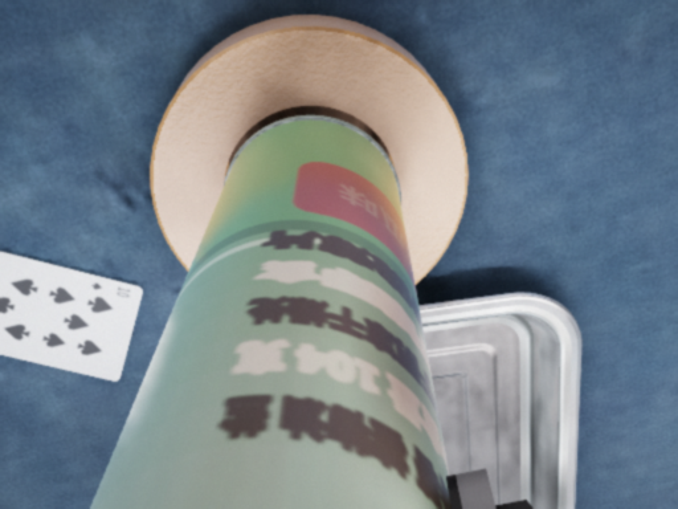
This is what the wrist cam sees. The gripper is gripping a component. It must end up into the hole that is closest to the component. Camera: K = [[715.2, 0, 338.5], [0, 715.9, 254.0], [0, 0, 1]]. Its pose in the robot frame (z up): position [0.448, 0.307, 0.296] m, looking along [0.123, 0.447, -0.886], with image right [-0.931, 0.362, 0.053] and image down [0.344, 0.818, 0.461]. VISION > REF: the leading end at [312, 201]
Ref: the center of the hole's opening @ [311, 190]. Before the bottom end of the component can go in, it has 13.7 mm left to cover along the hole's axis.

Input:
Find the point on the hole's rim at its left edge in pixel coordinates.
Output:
[224, 194]
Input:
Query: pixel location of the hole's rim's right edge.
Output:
[397, 186]
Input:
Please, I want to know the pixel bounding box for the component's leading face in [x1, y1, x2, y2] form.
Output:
[223, 114, 400, 279]
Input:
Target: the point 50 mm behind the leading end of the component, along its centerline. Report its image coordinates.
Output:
[306, 260]
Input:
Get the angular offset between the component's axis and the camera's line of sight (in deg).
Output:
23°
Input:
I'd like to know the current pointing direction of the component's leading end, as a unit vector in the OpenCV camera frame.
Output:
[0.01, -0.45, 0.89]
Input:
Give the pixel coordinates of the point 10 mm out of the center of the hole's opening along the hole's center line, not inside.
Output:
[311, 200]
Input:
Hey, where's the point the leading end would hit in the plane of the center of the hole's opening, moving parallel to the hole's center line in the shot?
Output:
[311, 188]
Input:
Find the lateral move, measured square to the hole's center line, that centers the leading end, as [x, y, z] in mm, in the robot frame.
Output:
[0.6, 0.8, 0.0]
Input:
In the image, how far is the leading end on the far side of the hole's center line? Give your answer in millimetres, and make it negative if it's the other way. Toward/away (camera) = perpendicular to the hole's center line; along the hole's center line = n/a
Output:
-1.0
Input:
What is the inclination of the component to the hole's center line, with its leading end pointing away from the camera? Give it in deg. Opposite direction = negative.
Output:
1
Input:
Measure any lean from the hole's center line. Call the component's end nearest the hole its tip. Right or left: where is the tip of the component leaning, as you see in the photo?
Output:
right
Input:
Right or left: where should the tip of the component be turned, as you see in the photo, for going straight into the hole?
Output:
left
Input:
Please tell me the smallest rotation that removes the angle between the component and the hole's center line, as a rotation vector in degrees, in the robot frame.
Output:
[-2, -3, 0]
